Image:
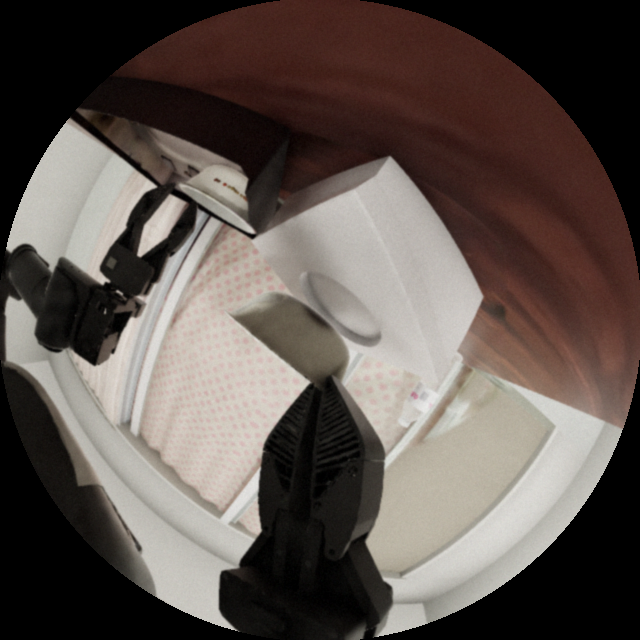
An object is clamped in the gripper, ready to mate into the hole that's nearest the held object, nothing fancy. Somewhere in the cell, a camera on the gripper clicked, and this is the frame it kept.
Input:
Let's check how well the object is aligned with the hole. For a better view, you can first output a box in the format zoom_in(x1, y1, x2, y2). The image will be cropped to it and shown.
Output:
zoom_in(220, 180, 420, 380)
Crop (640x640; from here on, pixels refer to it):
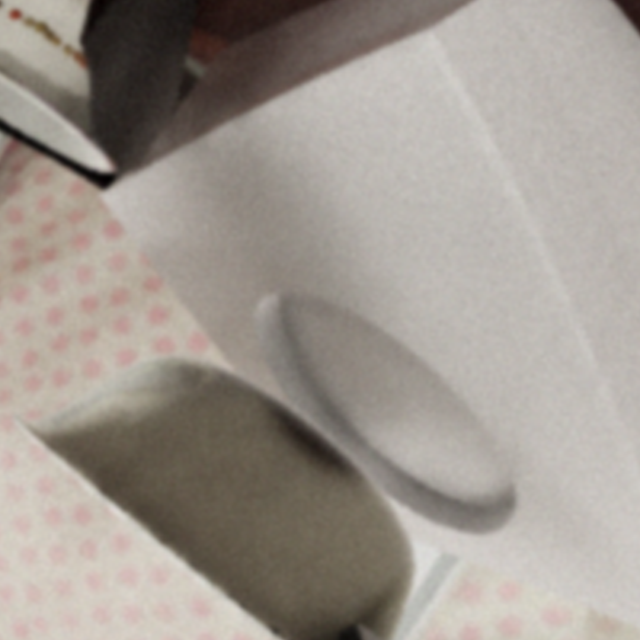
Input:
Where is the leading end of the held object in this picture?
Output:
(298, 446)
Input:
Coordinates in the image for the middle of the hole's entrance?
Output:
(377, 422)
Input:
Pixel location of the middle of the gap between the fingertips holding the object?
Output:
(345, 633)
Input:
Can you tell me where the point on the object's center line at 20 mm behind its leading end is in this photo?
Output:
(247, 509)
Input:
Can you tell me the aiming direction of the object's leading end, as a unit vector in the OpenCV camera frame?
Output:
[0.61, -0.75, 0.26]
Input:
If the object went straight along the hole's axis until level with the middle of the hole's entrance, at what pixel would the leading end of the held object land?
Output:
(353, 388)
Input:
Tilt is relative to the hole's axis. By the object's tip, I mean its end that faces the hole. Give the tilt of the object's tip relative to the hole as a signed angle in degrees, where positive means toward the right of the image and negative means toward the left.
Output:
-4°
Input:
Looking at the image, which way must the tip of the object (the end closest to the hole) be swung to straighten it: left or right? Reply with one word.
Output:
right
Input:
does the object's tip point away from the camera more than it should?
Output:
no
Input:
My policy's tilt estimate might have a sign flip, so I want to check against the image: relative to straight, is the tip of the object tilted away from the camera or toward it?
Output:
The tip is tilted toward the camera.
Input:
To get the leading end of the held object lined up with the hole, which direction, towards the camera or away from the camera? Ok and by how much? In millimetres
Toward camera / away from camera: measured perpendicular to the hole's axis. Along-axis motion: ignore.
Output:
Hard to tell from this view: probably between 5 mm away and 15 mm away. I'd look again from closer, or from another side.
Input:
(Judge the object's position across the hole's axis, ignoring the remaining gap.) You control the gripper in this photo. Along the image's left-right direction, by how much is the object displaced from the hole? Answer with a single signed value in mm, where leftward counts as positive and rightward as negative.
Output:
+11 mm
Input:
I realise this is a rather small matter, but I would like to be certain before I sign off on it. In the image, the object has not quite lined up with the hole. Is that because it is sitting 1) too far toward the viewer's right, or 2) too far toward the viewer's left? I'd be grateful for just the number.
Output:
2
